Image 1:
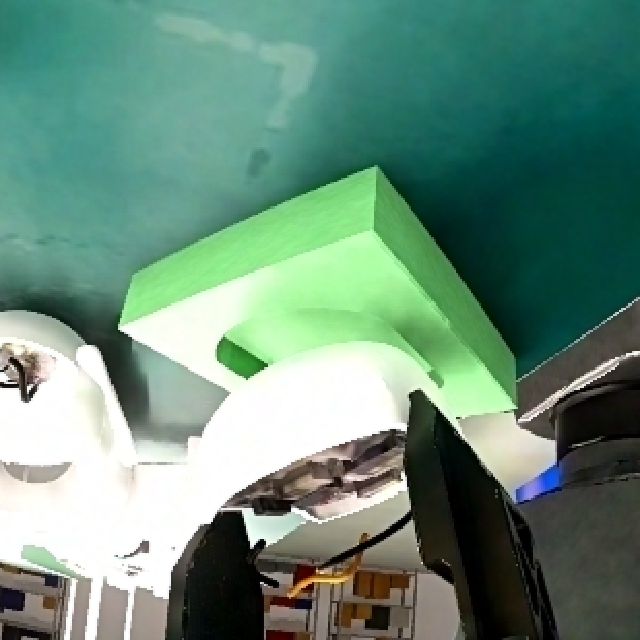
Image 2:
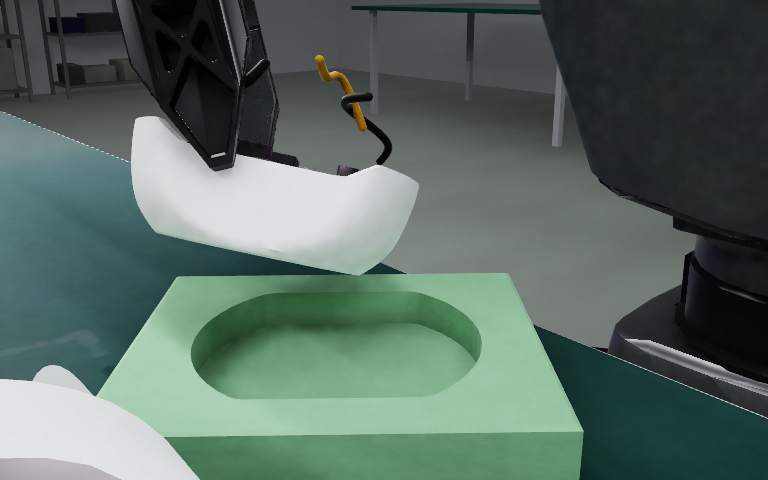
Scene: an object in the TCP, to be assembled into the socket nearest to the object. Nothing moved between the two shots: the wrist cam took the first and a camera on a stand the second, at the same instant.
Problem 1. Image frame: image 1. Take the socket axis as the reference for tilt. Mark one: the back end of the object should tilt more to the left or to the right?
left

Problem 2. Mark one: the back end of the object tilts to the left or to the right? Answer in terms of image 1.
right

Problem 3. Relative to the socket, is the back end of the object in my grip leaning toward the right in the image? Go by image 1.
Yes

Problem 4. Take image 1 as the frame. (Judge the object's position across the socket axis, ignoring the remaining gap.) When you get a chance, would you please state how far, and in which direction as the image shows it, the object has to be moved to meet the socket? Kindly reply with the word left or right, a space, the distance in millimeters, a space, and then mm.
right 5 mm

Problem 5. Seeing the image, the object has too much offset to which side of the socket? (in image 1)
The left

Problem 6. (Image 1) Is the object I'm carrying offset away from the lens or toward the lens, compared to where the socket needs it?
It's offset toward the lens.

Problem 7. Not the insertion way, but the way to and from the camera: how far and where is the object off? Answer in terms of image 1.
25 mm too close to the camera

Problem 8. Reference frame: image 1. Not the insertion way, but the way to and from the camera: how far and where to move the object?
25 mm farther from the camera

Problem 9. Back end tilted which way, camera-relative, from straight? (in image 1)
Toward the camera.

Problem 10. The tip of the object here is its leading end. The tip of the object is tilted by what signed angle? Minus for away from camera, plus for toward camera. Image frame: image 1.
-2°

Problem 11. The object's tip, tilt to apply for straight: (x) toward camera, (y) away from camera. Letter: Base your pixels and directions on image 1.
x
